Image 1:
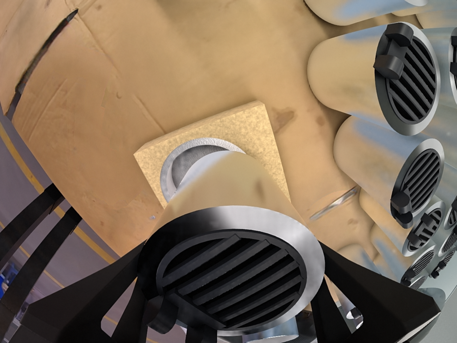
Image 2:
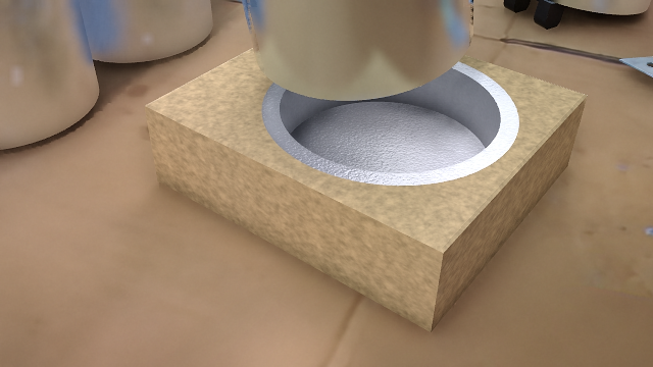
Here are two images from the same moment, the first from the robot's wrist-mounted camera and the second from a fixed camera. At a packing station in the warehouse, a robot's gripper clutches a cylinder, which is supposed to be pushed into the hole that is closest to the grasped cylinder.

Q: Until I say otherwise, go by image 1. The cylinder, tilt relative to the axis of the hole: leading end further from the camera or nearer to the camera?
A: Further
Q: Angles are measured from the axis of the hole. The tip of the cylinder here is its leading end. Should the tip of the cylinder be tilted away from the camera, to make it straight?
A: No
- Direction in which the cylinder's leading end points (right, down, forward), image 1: [-0.02, -0.27, 0.96]
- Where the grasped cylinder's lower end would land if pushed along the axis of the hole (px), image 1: (226, 184)
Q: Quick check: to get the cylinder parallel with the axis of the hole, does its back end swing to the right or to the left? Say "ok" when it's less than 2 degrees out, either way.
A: ok
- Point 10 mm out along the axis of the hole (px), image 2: (390, 84)
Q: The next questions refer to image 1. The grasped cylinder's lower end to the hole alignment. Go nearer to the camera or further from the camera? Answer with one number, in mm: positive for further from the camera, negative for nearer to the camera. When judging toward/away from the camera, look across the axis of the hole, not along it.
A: 2.3
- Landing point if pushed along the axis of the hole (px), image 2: (359, 87)
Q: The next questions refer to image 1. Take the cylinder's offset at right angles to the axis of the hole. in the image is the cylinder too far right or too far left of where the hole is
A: too far right
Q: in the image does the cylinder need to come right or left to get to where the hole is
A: left
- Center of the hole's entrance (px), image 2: (389, 106)
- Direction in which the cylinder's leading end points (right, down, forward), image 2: [0.13, 0.72, 0.68]
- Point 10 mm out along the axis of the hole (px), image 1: (207, 190)
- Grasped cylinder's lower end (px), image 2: (362, 34)
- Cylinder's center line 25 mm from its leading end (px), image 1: (227, 209)
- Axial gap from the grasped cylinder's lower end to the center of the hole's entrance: 22.9 mm
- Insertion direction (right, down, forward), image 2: [-0.01, 0.79, 0.62]
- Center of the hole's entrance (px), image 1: (208, 185)
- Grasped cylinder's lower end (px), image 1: (227, 196)
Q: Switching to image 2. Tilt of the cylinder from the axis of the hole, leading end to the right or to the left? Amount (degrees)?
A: 7.5 degrees right
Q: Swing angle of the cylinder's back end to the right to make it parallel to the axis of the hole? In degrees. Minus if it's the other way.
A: 7.5
